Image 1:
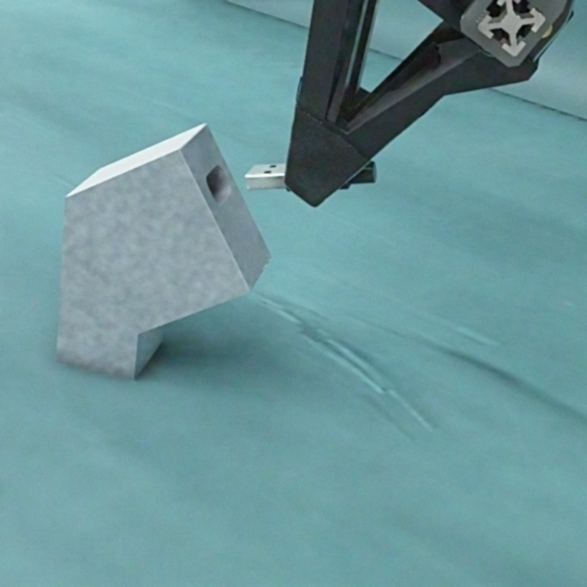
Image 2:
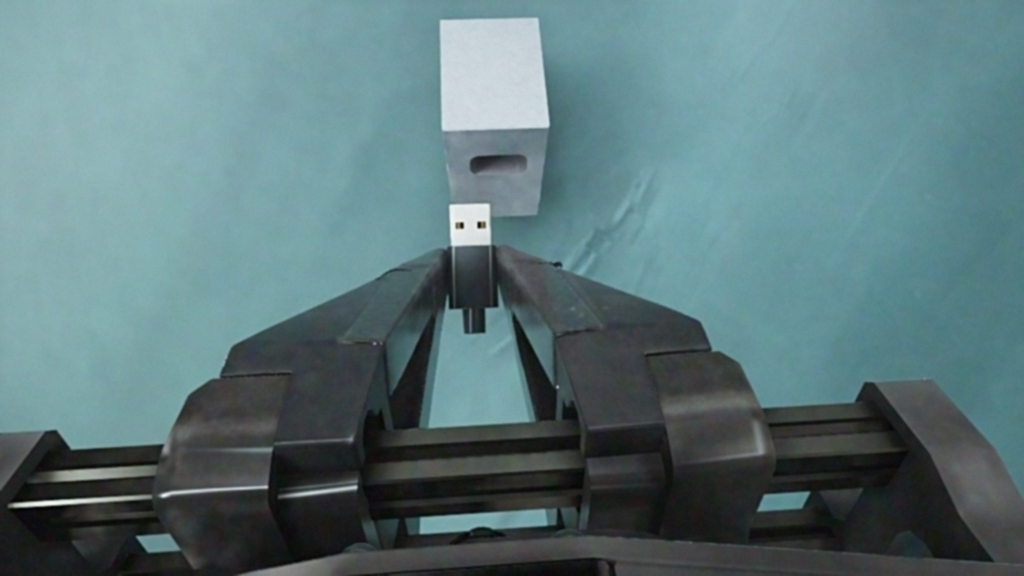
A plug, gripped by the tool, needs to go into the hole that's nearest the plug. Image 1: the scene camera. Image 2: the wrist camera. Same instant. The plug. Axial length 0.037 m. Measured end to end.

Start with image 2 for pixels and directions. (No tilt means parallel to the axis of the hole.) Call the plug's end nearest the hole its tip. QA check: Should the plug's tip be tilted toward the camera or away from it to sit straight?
The tip should be tilted 19° away from the camera.
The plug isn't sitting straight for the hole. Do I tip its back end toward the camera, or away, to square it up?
Toward
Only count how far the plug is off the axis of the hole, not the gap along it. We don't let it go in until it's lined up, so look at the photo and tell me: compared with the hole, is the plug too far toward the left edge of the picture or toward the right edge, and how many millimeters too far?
Toward the left edge, 9.0 mm
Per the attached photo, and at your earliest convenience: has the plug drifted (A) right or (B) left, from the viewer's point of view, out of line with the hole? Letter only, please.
B
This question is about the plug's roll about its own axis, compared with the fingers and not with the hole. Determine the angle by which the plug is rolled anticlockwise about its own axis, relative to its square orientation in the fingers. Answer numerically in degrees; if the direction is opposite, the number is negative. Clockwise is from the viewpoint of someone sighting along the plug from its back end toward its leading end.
-1
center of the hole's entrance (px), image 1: (219, 184)
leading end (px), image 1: (251, 177)
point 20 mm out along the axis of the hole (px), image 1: (276, 161)
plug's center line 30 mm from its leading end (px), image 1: (351, 173)
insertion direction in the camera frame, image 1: [-0.88, 0.32, 0.34]
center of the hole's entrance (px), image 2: (498, 165)
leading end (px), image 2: (469, 206)
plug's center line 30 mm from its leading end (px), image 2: (473, 309)
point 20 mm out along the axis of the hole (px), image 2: (502, 223)
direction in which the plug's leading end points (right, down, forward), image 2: [-0.04, -1.00, 0.07]
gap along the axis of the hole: 13.9 mm
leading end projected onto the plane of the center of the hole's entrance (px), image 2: (468, 166)
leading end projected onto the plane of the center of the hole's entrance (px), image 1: (211, 193)
